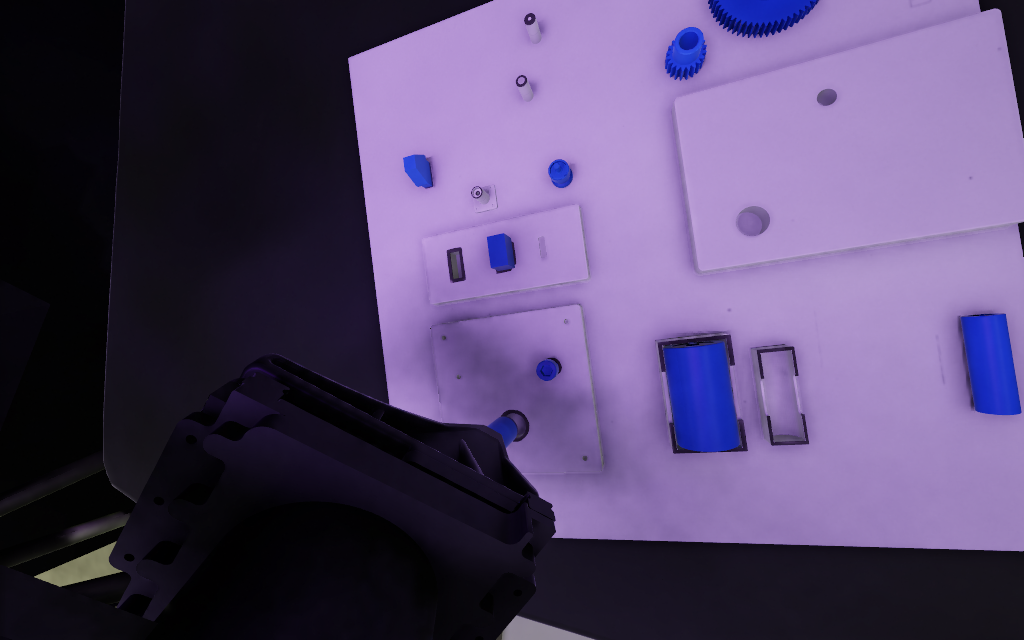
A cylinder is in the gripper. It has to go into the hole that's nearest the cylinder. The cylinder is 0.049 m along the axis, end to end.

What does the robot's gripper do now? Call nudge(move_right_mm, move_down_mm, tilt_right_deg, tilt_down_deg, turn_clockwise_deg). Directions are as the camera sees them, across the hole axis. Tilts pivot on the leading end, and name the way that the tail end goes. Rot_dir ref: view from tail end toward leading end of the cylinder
nudge(-4.3, 7.1, 1, -1, 0)
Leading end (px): (505, 429)
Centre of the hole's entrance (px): (514, 425)
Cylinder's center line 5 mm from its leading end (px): (502, 431)
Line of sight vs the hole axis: 23°
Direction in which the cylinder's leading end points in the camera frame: [0.31, -0.02, 0.95]
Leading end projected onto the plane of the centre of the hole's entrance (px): (520, 415)
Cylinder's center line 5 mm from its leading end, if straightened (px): (502, 431)
